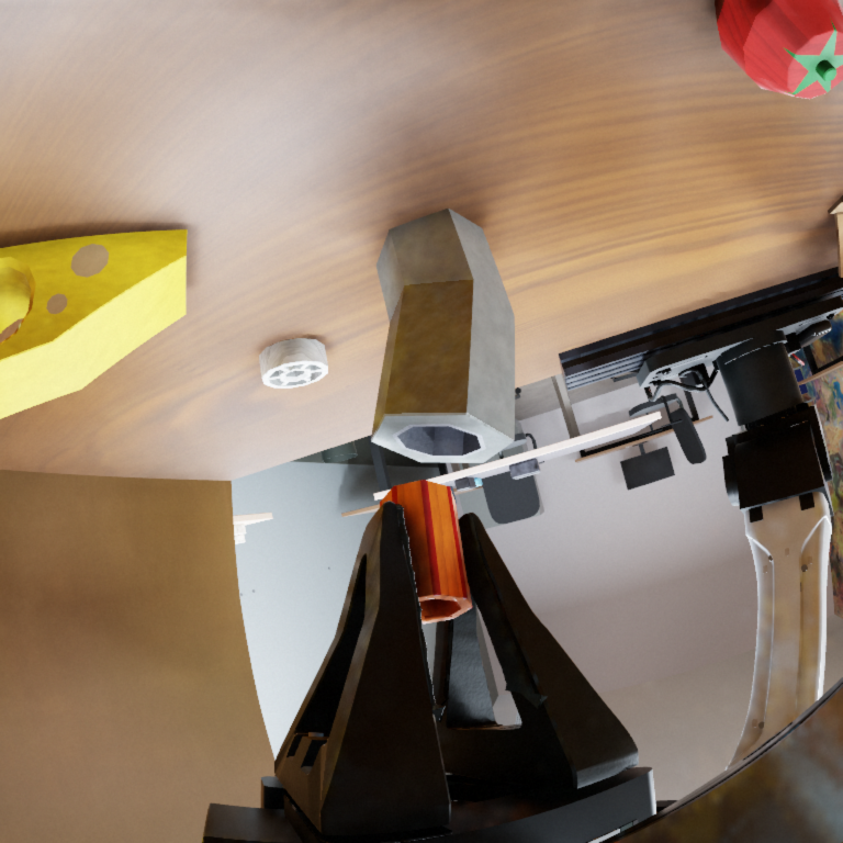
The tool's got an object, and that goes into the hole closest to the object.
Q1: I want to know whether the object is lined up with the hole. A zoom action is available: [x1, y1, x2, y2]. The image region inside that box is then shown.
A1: [260, 340, 580, 660]
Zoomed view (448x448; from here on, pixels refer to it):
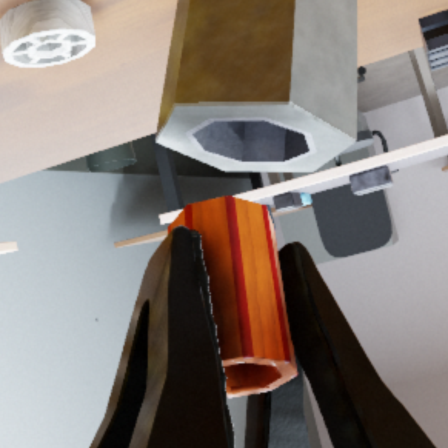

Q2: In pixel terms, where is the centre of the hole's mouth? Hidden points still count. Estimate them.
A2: [251, 143]

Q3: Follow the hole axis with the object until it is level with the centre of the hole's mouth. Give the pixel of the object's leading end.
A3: [228, 158]

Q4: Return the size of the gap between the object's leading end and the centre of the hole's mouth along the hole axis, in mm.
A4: 15 mm

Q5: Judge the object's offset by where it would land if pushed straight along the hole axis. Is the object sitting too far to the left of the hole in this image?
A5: Yes

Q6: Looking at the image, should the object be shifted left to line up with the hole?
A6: No

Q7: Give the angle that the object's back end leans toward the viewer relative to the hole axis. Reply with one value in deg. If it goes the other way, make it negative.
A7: +21

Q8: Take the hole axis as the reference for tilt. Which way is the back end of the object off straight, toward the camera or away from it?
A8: Toward the camera, by 21°.

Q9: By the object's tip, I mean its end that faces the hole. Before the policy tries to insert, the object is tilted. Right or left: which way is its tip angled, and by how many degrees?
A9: Left, 10 degrees

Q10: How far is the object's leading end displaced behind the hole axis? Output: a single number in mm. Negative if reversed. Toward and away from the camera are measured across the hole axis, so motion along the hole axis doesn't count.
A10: +11

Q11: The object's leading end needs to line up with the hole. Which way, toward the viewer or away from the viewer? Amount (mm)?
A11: toward, 11 mm

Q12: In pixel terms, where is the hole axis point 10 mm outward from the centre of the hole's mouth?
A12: [247, 190]
